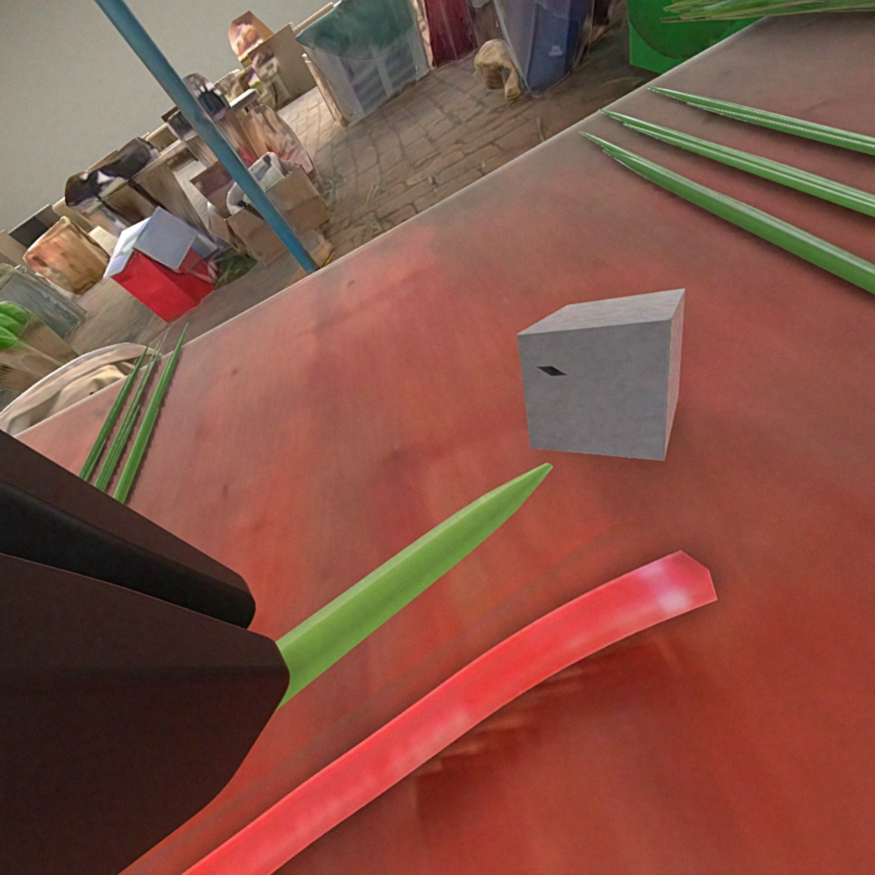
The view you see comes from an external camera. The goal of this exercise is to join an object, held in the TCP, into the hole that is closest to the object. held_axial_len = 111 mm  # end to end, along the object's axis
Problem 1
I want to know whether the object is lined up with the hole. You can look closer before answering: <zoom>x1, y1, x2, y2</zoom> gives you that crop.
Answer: <zoom>370, 350, 680, 660</zoom>
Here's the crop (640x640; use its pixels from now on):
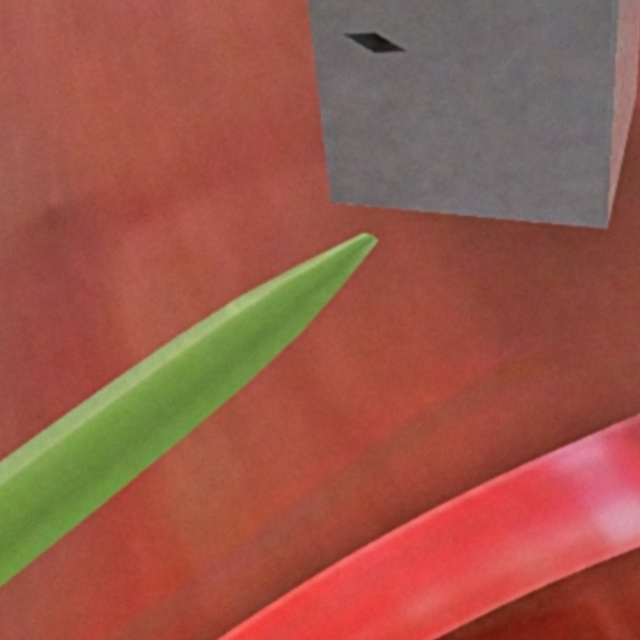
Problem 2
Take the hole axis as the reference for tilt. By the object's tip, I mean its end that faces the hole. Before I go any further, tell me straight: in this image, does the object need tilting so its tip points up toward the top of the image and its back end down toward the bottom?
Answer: No
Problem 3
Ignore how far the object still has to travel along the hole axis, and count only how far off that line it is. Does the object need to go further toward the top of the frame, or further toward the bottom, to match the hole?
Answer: Further toward the top
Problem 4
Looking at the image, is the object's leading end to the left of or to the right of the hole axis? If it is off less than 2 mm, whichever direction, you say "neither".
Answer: Right
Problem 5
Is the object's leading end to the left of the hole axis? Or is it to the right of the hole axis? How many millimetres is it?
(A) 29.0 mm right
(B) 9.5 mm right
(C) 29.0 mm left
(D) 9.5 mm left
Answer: B
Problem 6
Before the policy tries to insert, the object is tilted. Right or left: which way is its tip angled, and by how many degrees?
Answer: Right, 15 degrees
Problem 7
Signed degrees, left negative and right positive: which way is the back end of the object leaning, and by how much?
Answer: -15°
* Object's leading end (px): [372, 235]
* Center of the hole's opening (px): [374, 42]
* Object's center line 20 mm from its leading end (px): [197, 369]
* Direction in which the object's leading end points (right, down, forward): [0.75, -0.41, 0.52]
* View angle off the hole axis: 25°
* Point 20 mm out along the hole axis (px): [300, 111]
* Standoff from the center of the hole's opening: 25.9 mm
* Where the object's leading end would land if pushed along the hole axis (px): [453, 115]
